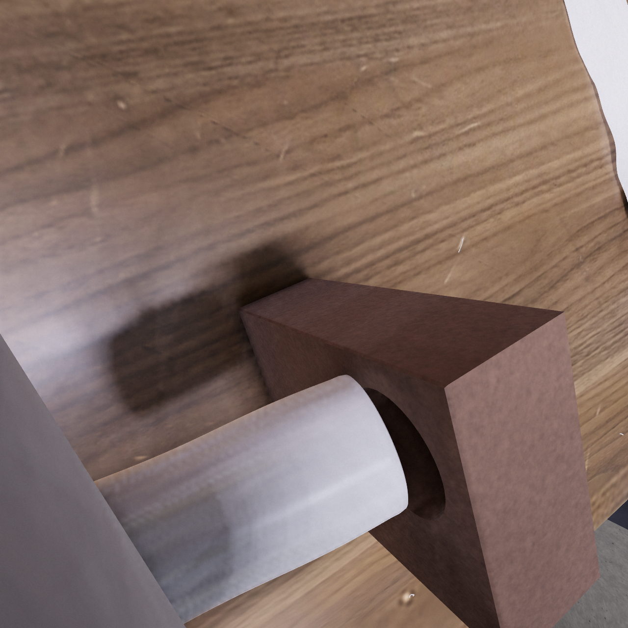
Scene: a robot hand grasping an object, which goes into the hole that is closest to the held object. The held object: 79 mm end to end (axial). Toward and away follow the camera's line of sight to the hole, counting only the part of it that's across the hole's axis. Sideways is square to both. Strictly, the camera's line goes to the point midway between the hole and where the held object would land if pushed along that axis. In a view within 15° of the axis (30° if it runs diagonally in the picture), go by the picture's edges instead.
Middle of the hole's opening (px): x=394, y=453
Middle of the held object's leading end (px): x=374, y=439
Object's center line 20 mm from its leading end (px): x=288, y=480
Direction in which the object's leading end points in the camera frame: [0.91, -0.36, 0.21]
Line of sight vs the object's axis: 77.1 degrees
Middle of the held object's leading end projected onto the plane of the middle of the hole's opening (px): x=388, y=430

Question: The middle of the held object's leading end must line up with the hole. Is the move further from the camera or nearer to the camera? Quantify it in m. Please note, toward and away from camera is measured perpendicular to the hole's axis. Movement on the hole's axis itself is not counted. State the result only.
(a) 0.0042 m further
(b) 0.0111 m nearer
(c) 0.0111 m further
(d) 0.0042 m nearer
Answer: a

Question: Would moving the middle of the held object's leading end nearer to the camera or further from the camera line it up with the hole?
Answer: Further

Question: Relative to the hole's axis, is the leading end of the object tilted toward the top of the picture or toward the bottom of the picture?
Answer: Down

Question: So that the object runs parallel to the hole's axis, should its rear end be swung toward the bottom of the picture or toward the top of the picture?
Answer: Down

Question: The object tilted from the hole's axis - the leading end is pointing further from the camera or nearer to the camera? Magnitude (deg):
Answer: Nearer, 9.1 degrees
